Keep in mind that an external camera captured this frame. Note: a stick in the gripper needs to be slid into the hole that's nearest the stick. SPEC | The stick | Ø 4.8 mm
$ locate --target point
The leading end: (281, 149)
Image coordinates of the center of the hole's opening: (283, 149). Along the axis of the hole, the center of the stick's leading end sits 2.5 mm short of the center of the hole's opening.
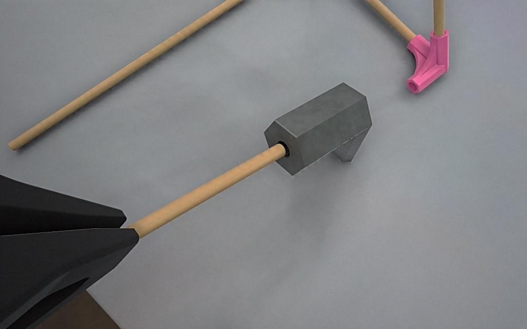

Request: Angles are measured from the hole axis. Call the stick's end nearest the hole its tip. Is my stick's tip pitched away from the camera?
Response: Yes.

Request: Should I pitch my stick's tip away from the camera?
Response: No.

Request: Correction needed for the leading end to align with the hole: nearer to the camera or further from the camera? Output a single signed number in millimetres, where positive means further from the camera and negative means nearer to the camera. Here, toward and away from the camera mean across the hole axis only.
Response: 3

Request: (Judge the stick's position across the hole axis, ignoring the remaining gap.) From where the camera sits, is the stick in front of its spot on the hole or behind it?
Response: in front

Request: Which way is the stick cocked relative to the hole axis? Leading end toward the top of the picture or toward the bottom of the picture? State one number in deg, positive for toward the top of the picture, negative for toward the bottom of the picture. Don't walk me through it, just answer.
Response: -1
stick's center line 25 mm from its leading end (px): (226, 180)
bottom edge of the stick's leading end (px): (284, 155)
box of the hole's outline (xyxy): [277, 140, 289, 157]
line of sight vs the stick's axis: 55°
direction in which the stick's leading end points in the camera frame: [0.74, -0.42, 0.53]
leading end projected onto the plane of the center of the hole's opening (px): (286, 146)
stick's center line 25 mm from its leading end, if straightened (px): (224, 183)
